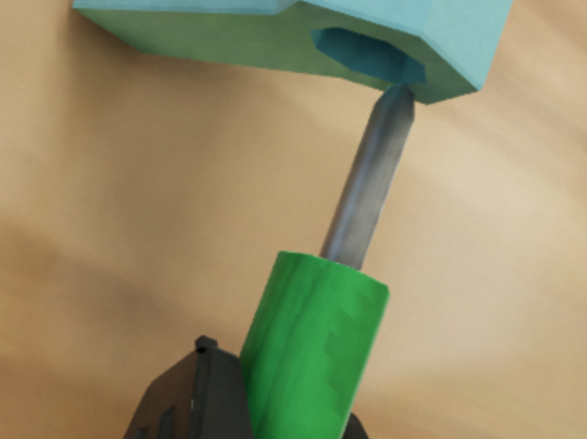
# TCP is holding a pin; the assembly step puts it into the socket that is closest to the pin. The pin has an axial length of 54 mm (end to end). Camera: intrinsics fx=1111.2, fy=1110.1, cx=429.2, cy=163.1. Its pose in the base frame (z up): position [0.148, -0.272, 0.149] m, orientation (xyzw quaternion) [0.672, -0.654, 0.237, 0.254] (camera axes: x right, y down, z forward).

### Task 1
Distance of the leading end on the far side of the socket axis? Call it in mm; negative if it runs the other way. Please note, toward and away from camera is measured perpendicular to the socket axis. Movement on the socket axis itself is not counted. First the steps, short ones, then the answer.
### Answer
Leading end at [402, 89], socket at [368, 56]
Gap along the axis ≈ 0.6 mm
Pushed straight in, it lands at [404, 84]
Its miss has a component of 13.3 px farther from the camera
Scale that way ≈ 2.56 px/mm
Offset = 13.3 / 2.56 = 5.2 mm
Answer: +5.2

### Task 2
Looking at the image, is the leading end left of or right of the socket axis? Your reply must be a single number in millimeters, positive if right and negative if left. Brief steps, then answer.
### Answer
Leading end at [402, 89], socket at [368, 56]
Gap along the axis ≈ 0.6 mm
Pushed straight in, it lands at [404, 84]
Its miss has a component of 42.9 px right
Scale that way ≈ 8.56 px/mm
Offset = 42.9 / 8.56 = 5.0 mm
Answer: +5.0

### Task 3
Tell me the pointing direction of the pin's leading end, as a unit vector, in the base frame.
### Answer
[0.92, -0.40, -0.03]

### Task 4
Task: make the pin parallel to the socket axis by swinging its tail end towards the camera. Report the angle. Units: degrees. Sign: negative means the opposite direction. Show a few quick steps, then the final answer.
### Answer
If it were straight, the pin would be seen about 73° from end-on
It's seen about 71° from end-on
Its tail end leans 73 - 71 = 2° closer to the camera, so its leading end points farther from the camera
Answer: -2

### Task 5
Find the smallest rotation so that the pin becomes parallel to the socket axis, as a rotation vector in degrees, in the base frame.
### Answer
[-1, -1, 1]

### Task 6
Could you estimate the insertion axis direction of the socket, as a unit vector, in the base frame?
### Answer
[0.92, -0.38, 0.00]
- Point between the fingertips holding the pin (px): [254, 391]
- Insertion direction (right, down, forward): [0.32, -0.92, 0.24]
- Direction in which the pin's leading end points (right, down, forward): [0.32, -0.91, 0.27]
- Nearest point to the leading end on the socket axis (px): [366, 61]
